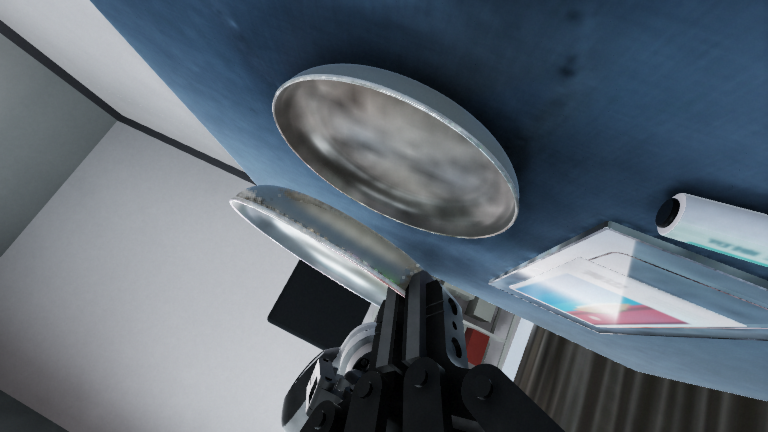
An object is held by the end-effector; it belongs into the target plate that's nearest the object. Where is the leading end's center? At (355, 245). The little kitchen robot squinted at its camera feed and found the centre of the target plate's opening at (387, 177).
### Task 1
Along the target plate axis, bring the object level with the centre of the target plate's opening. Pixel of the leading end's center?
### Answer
(382, 192)

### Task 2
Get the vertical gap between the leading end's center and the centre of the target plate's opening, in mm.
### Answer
37 mm

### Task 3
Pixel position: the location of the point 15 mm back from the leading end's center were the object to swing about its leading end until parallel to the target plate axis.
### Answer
(343, 268)

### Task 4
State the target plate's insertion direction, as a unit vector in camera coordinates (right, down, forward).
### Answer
[0.43, -0.86, 0.28]

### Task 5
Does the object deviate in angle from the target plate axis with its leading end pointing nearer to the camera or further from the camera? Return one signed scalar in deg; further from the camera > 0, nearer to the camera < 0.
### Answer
1.9

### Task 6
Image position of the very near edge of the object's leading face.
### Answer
(367, 222)

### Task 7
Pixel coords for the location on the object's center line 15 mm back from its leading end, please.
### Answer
(341, 267)

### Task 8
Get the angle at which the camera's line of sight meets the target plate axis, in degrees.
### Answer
67.3 degrees

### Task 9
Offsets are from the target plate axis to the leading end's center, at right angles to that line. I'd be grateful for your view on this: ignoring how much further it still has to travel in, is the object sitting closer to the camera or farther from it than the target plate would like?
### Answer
farther

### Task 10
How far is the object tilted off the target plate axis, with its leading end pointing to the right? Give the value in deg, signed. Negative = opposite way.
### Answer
5.1

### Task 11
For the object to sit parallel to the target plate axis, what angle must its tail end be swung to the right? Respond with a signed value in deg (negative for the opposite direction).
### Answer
5.1
